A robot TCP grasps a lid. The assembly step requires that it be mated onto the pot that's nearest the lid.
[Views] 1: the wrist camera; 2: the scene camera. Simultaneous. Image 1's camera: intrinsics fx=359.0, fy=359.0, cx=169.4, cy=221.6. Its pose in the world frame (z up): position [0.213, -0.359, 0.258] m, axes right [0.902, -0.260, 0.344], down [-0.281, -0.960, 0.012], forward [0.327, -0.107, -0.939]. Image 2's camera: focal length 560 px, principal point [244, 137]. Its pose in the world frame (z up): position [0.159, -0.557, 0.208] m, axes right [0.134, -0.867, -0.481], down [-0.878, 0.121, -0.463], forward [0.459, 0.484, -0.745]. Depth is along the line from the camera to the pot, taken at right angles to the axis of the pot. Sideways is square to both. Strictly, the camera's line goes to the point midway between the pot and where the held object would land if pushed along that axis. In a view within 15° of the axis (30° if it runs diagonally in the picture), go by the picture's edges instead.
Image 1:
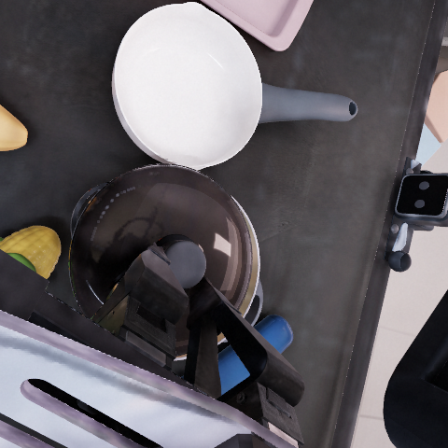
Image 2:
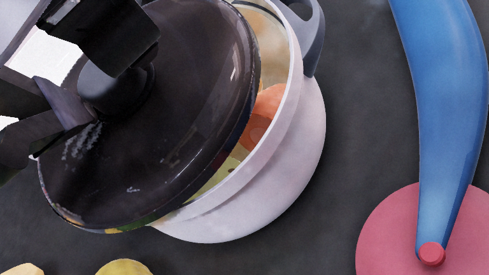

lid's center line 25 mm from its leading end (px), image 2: [107, 77]
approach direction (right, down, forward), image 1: [-0.34, -0.01, 0.94]
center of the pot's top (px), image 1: [181, 267]
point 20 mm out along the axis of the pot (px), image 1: [194, 272]
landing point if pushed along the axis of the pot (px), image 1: [164, 258]
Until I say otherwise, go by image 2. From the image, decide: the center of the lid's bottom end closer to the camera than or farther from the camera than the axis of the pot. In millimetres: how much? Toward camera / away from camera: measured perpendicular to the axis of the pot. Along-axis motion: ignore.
farther, 1.2 mm
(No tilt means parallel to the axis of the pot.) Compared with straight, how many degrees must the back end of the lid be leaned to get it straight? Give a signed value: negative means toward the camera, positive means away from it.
-2°
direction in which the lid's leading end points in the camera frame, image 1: [-0.35, 0.02, 0.94]
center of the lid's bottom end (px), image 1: [166, 259]
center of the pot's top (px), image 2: [172, 91]
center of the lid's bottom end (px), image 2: [146, 108]
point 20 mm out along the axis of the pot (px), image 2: [144, 66]
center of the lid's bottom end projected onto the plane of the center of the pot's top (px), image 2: [151, 112]
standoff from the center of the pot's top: 3.6 mm
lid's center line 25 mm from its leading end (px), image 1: [181, 263]
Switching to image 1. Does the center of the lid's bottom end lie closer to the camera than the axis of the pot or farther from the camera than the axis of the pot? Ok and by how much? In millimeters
closer, 12.7 mm
